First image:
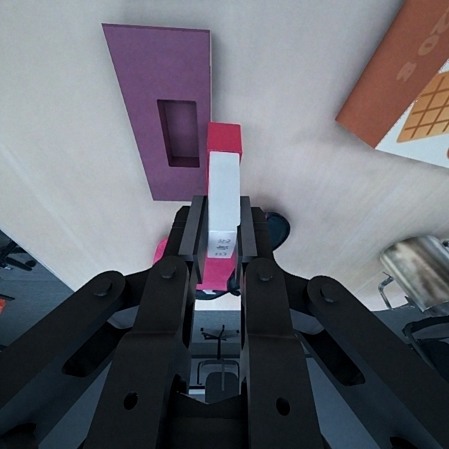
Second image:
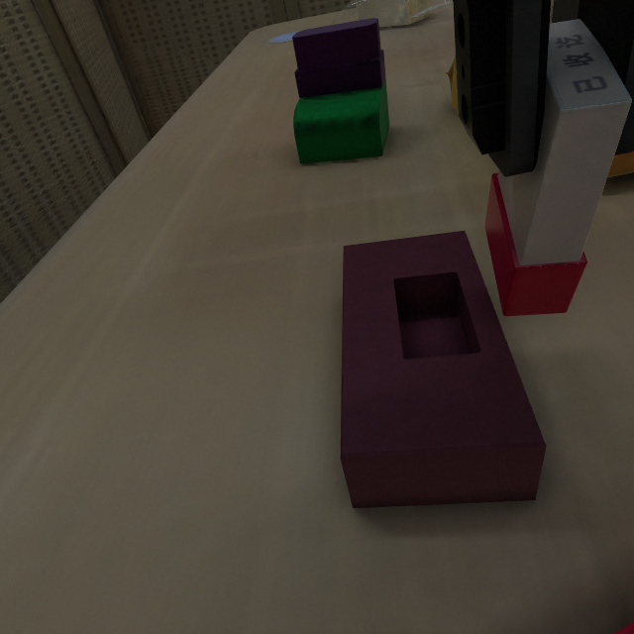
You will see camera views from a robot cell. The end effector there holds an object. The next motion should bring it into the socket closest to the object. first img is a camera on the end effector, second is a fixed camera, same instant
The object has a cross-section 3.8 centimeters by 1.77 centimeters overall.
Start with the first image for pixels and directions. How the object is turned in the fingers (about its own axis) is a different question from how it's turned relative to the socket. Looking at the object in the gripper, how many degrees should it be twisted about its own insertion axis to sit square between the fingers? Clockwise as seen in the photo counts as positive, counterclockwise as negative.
-6°

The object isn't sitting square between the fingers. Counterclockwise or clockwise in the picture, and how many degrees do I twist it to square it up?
Counterclockwise, 6°

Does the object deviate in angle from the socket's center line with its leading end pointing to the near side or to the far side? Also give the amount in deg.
15° to the near side

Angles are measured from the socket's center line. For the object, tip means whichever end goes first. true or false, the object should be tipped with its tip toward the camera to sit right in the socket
false

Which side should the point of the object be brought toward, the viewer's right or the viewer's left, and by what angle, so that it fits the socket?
The viewer's right, 3°

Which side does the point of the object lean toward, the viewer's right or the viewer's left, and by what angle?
The viewer's left, 3°

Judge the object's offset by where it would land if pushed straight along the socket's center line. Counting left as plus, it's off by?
-27.5 mm

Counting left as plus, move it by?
27.5 mm

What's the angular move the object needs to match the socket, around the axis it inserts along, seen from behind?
3 degrees counterclockwise

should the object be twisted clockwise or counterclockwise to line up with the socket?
counterclockwise

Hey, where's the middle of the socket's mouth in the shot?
x=180, y=137

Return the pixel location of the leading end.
x=221, y=151

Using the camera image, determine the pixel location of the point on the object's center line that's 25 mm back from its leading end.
x=221, y=181

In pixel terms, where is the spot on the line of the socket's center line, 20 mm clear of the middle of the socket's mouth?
x=176, y=150

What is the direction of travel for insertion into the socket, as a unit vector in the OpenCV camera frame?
[-0.01, -0.72, 0.69]

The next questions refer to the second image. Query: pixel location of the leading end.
x=522, y=265

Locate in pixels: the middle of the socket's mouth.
x=432, y=311

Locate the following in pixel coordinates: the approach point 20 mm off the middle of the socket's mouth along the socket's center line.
x=430, y=263

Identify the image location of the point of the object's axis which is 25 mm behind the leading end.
x=537, y=205

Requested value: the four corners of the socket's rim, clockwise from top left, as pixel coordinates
x=393, y=278, x=456, y=271, x=481, y=352, x=403, y=359

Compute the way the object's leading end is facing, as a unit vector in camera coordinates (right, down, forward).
[0.18, 0.56, 0.81]

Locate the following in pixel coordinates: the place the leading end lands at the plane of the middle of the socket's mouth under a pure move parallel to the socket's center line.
x=518, y=304

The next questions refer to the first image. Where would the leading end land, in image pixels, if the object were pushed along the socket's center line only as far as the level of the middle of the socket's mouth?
x=221, y=141

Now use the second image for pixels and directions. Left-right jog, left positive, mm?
27.5 mm

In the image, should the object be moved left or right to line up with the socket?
Left
